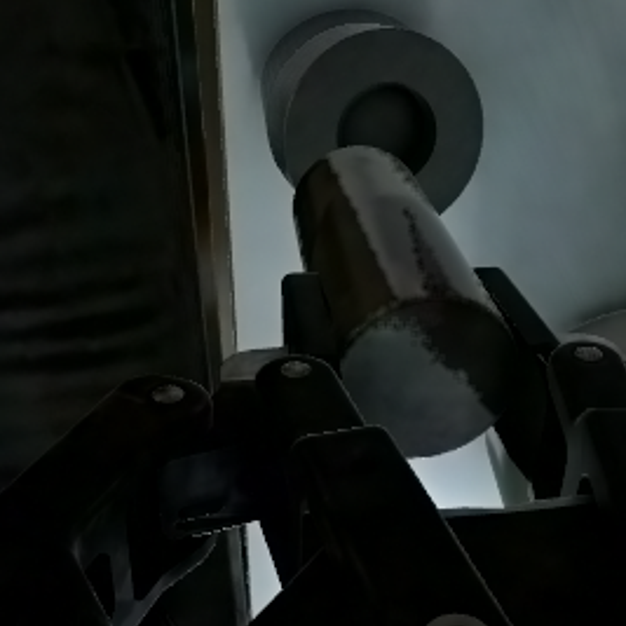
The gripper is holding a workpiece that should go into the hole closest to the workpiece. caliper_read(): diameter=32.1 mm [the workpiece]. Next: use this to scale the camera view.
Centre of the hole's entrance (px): x=387, y=134
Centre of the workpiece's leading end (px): x=356, y=207
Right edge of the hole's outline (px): x=436, y=133
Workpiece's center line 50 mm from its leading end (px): x=392, y=297
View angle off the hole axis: 20.8 degrees
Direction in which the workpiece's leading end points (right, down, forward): [-0.01, -0.32, 0.95]
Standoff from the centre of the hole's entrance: 79.9 mm

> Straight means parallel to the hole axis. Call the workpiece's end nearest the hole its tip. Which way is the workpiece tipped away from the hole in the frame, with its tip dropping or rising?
rising

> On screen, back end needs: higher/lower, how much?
Higher, 5.4°

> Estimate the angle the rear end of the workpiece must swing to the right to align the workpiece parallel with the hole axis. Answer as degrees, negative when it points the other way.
7.1
